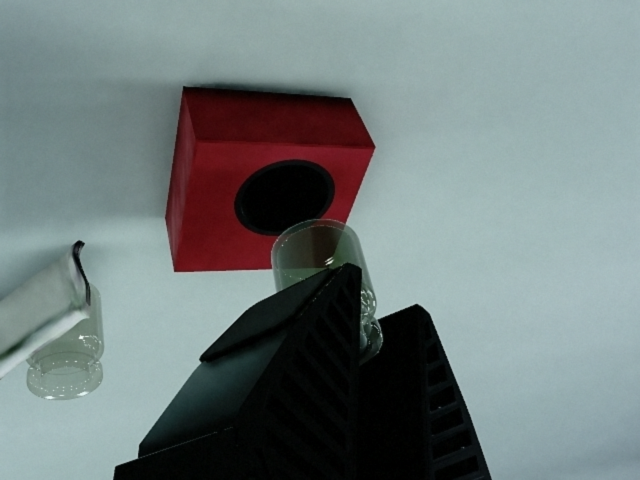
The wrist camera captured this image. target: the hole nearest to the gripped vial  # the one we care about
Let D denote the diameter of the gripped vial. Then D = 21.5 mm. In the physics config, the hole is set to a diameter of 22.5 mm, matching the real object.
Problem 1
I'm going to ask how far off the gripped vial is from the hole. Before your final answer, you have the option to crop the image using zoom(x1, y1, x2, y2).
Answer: zoom(180, 140, 370, 330)
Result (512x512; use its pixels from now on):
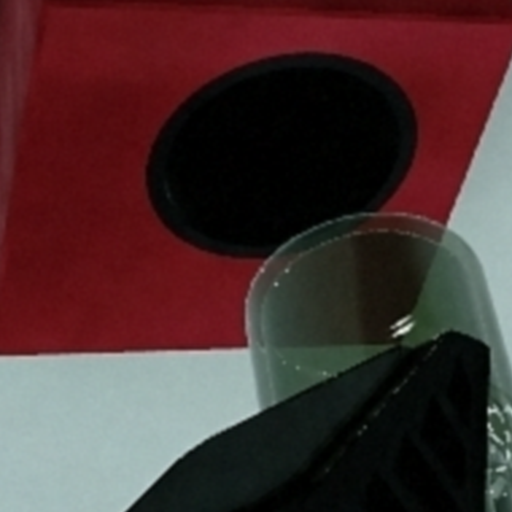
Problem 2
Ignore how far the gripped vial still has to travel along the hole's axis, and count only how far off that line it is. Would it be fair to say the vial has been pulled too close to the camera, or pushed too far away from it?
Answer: pushed
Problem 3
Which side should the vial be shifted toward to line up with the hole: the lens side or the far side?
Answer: the lens side
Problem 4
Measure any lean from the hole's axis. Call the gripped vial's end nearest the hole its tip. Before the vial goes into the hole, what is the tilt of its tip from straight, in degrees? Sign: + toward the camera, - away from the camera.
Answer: -4°
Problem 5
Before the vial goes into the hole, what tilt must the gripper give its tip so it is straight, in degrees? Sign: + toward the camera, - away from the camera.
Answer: +4°
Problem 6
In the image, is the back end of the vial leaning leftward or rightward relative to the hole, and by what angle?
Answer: Leftward, 6°
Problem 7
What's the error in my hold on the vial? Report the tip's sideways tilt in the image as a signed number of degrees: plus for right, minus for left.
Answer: 6°
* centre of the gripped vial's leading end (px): [365, 297]
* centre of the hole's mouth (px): [284, 160]
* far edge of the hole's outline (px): [311, 237]
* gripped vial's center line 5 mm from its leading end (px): [374, 339]
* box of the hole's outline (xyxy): [165, 67, 400, 246]
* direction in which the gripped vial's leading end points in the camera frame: [-0.16, -0.70, 0.69]
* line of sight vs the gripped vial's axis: 47°
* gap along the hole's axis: 0.0163 m
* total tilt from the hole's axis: 7°
